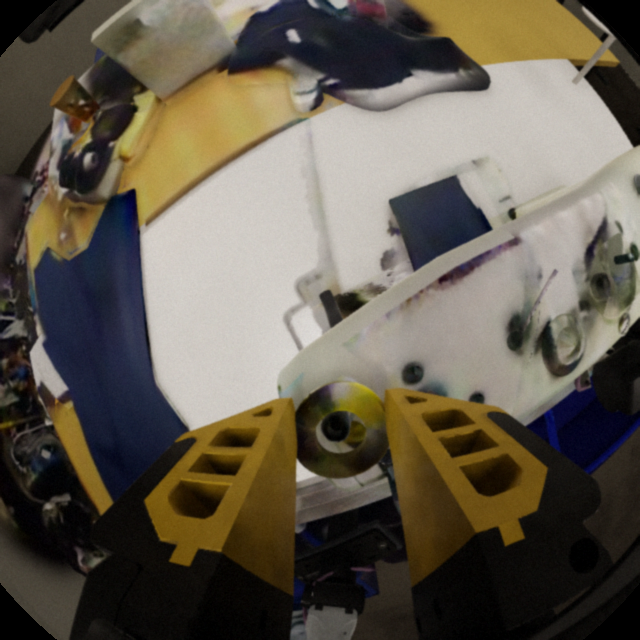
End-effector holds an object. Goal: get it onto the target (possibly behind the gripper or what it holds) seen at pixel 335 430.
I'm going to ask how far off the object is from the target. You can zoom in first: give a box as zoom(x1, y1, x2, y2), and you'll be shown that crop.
zoom(270, 310, 450, 490)
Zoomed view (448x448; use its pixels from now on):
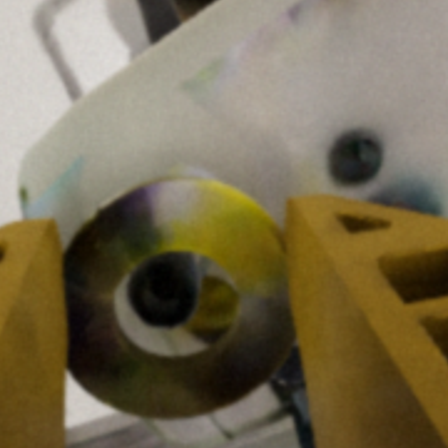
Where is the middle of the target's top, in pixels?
(161, 299)
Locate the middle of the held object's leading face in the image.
(173, 298)
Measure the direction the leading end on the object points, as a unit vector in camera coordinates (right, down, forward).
[0.05, 0.03, 1.00]
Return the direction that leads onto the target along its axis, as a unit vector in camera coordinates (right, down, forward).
[0.14, -0.02, 0.99]
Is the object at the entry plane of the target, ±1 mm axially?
no
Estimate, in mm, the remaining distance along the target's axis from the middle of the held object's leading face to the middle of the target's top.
5.4 mm
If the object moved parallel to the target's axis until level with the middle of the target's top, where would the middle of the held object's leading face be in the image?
(176, 285)
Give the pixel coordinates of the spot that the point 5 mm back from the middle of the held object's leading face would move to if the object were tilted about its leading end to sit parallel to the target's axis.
(170, 312)
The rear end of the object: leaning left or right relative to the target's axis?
right
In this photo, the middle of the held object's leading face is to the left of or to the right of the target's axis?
right
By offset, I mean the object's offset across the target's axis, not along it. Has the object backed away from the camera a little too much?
No
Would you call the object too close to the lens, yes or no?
Yes
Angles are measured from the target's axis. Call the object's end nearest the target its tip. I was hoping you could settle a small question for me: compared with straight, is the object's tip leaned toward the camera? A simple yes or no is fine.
No
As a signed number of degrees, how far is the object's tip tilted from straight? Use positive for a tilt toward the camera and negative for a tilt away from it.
-3.9°
